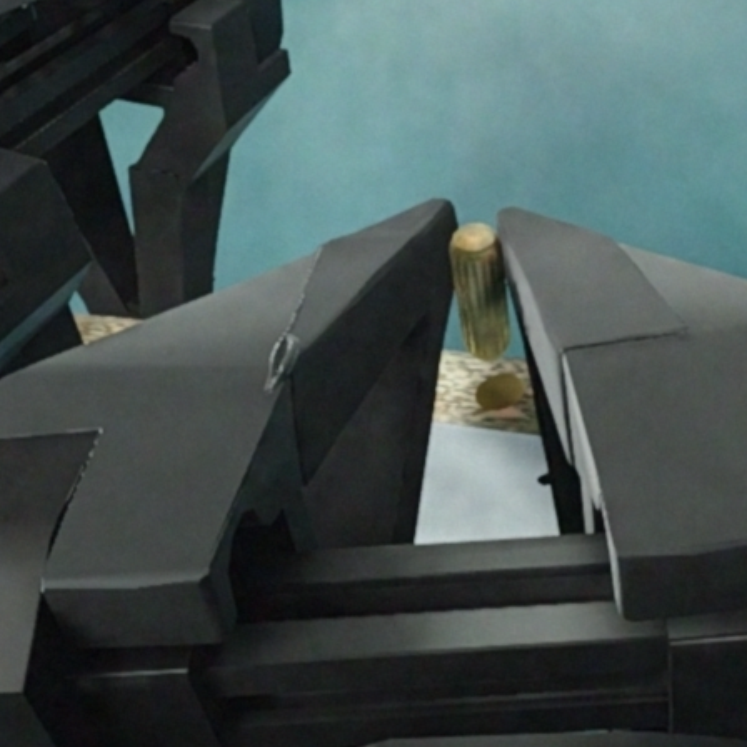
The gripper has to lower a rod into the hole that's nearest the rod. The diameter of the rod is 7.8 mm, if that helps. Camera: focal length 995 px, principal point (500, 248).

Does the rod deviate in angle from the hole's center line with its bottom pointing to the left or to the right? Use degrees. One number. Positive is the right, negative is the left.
-8

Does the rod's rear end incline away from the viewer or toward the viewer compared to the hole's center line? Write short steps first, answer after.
If it were straight, the rod would be seen about 50° from end-on
It's seen about 41° from end-on
Its rear end leans 50 - 41 = 9° toward the viewer, so its bottom points away from the viewer
Answer: Toward

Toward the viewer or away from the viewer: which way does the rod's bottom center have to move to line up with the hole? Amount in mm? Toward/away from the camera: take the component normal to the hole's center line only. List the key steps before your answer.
Bottom at (488, 347), hole at (499, 392)
Gap along the axis ≈ 3.9 mm
Pushed straight in, it lands at (494, 365)
Its miss has a component of 27.3 px away from the viewer
Scale that way ≈ 4.19 px/mm
Offset = 27.3 / 4.19 = 6.5 mm
Answer: Toward, 6.5 mm

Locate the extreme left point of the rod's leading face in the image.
(466, 353)

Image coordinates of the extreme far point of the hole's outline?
(493, 375)

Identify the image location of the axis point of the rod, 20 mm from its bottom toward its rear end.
(477, 259)

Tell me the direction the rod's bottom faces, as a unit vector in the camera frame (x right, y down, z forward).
[0.08, 0.72, 0.68]

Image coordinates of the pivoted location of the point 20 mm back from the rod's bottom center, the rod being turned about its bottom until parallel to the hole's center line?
(455, 251)

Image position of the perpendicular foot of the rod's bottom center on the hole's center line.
(493, 374)
